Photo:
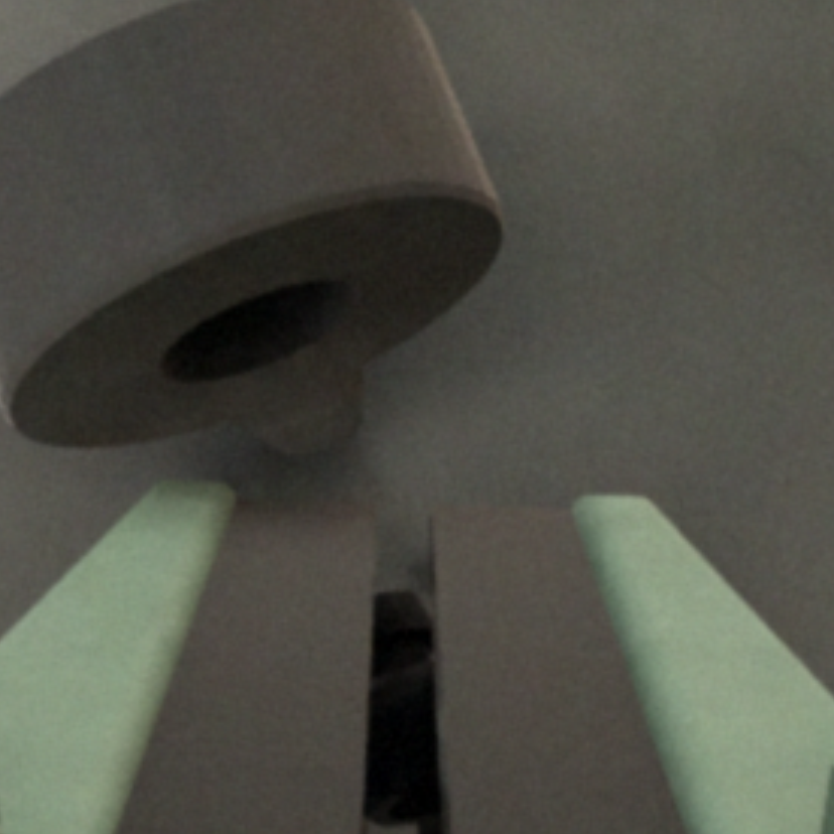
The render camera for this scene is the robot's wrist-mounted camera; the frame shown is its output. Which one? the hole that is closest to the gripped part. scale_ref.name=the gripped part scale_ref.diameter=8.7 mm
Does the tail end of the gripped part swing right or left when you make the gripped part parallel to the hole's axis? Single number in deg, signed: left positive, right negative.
-3.0
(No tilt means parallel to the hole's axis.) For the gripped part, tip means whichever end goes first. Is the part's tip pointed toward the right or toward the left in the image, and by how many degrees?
Toward the right, 3.0°
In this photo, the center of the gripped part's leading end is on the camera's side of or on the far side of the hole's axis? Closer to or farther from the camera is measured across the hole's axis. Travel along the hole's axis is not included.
camera's side
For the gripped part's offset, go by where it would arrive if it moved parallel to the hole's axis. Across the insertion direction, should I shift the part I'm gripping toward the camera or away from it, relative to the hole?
I should shift it away from the camera.
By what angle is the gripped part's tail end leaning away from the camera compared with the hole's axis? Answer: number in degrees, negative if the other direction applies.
-13.2
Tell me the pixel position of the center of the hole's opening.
[260, 333]
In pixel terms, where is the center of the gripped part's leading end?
[373, 605]
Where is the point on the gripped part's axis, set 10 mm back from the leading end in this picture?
[430, 772]
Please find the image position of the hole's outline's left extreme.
[159, 373]
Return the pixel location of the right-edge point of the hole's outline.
[360, 292]
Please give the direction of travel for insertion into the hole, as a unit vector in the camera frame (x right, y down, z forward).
[-0.37, -0.93, 0.06]
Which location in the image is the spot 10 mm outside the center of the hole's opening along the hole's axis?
[327, 498]
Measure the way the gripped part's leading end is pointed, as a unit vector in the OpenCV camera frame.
[-0.31, -0.91, 0.28]
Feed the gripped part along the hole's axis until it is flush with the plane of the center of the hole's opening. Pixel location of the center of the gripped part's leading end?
[259, 323]
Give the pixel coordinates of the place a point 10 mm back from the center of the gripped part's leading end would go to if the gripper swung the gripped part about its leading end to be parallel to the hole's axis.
[442, 776]
